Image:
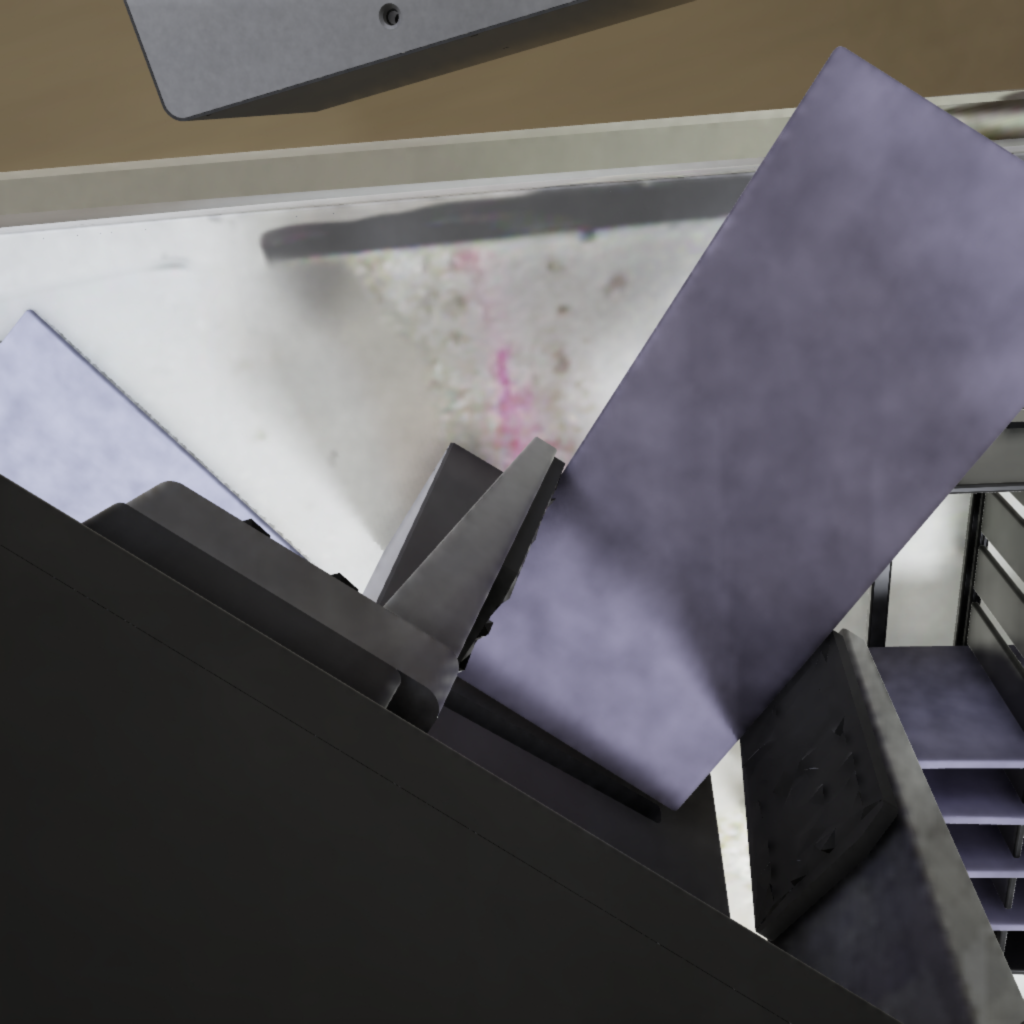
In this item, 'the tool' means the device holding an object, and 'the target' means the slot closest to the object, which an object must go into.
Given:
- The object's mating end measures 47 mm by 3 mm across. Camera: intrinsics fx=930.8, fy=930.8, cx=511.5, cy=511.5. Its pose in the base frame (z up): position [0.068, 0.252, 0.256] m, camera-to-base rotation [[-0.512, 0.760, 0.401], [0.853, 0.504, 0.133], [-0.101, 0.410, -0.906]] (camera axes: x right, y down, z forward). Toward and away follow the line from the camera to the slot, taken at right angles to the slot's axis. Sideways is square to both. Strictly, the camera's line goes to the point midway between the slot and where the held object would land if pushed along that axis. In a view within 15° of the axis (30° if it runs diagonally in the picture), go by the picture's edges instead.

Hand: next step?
Turn the object 7° anticlockwise, as seen from its tail end. Move the object 1.0 mm to the left and 2.0 mm toward the viewer. Then slide it straight in.
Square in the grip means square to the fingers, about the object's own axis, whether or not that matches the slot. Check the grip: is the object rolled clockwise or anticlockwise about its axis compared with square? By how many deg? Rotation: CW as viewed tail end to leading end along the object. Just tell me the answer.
Clockwise, 1°
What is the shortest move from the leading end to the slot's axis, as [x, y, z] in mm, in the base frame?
[0.0, -1.7, 1.5]
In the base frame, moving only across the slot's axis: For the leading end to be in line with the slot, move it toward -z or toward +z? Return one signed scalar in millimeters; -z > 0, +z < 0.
-1.5
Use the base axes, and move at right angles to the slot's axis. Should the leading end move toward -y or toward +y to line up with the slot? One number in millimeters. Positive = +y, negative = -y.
-1.7
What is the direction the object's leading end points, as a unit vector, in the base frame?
[1.00, 0.03, 0.00]
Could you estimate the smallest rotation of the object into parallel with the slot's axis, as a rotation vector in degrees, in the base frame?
[0, 0, -2]
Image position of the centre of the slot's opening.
(540,748)
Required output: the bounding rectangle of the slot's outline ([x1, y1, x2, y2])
[411, 671, 661, 826]
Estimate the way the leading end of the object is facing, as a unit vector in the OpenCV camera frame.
[-0.49, 0.78, 0.40]
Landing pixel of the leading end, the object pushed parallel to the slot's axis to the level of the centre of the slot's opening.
(549,747)
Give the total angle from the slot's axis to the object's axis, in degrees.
2°
